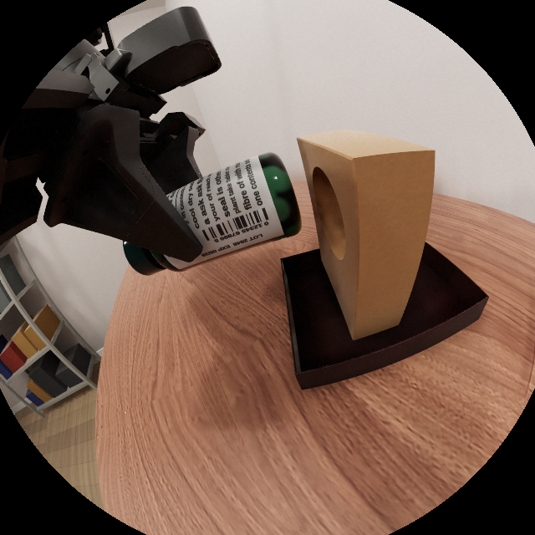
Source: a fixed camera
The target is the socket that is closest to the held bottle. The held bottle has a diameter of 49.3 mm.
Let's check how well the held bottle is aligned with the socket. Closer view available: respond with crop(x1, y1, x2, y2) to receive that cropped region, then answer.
crop(130, 20, 410, 300)
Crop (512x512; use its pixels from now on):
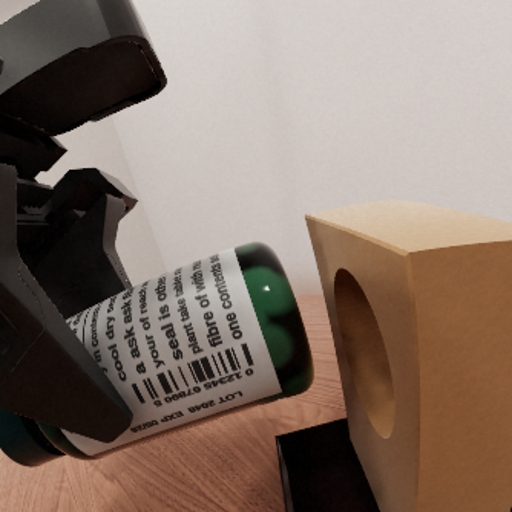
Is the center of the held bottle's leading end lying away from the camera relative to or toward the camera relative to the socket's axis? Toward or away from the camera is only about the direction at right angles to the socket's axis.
Away
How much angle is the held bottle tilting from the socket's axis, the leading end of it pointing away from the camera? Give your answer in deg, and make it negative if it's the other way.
0
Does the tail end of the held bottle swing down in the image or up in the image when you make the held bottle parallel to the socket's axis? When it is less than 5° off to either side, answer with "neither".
neither
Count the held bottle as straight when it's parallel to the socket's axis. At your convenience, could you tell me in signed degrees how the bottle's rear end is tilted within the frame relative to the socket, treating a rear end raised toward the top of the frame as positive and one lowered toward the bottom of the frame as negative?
-2°
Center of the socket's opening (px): (361, 353)
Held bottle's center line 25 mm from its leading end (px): (216, 337)
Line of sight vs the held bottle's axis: 86°
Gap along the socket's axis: 14.7 mm
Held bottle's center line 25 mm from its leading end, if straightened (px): (216, 335)
